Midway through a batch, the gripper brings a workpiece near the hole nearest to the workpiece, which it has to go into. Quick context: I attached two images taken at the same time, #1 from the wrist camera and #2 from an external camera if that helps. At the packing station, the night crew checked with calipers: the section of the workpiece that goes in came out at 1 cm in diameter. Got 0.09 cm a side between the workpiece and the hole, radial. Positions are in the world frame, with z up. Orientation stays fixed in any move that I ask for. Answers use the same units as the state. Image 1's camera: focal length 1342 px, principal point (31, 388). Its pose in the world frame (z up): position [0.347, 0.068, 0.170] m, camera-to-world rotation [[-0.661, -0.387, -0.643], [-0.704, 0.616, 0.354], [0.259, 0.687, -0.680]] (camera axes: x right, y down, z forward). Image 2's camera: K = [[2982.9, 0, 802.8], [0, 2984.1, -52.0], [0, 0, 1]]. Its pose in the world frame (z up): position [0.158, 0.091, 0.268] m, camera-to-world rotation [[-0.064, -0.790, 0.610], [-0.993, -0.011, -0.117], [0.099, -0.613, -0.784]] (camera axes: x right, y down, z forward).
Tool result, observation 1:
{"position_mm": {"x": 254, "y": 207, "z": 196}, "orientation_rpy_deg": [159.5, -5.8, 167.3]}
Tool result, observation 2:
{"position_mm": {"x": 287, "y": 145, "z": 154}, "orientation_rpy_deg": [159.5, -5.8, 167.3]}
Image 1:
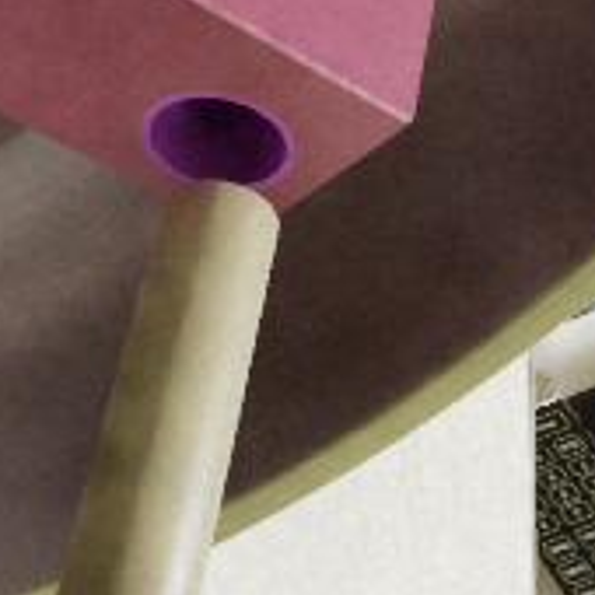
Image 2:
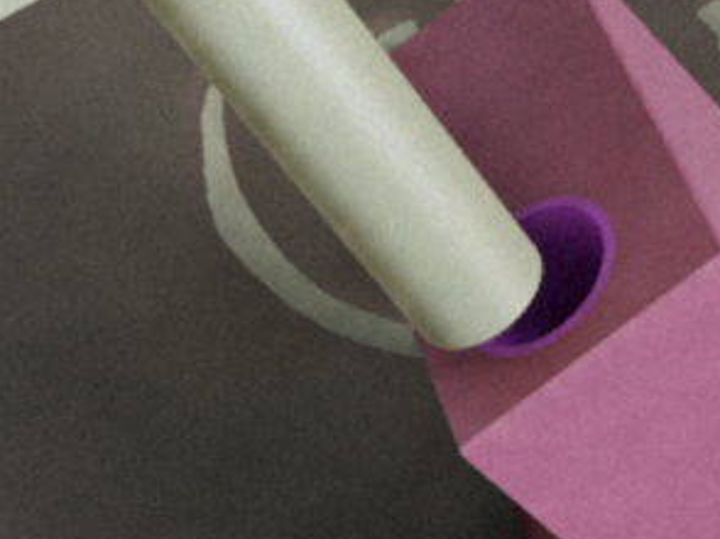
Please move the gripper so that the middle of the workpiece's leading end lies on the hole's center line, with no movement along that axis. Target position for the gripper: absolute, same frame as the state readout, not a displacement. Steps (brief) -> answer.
Now at {"x": 287, "y": 145, "z": 154}
Move by {"x": 4, "y": -1, "z": 0}
x: 287 + 4 = 291
y: 145 - 1 = 144
z: 154 + 0 = 154
Answer: {"x": 291, "y": 144, "z": 154}
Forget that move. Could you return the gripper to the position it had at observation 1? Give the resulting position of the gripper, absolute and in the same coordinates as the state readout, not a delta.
{"x": 254, "y": 207, "z": 196}
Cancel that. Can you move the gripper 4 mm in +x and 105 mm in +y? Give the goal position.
{"x": 291, "y": 250, "z": 154}
